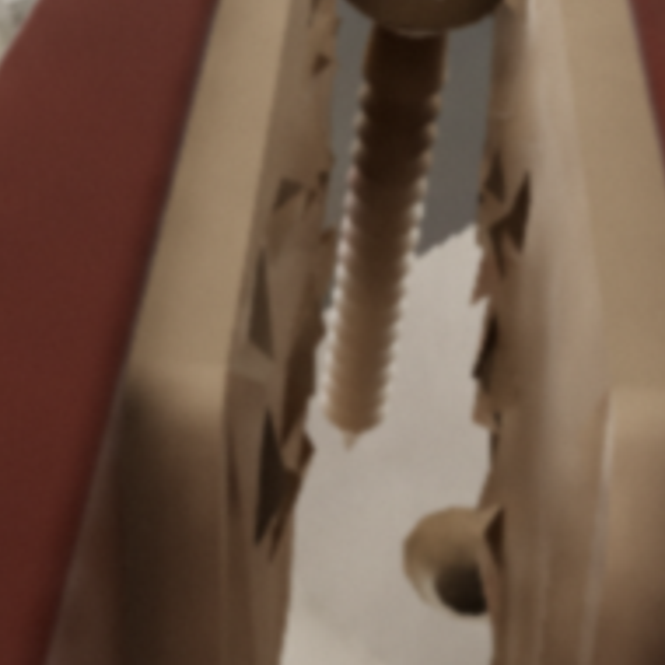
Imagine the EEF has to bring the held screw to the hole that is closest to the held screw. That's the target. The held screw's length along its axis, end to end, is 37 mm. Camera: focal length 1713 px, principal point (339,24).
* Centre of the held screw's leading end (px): (347,452)
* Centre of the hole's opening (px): (473,563)
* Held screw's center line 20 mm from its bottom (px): (381,221)
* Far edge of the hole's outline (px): (480,516)
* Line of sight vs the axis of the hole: 40°
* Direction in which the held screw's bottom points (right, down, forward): [-0.08, 0.71, 0.70]
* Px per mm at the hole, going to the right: 18.7
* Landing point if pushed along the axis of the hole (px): (339,497)
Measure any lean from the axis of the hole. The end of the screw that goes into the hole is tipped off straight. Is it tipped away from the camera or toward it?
away
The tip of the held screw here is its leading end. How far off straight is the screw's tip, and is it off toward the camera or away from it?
11°, away from the camera
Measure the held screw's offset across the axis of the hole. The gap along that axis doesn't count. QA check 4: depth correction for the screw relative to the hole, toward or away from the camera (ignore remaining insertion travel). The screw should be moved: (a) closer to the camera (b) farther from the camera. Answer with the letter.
a
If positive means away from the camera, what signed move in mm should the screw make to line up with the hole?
-2.4 mm
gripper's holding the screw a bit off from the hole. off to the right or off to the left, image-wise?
to the left
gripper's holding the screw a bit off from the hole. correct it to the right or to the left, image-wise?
to the right
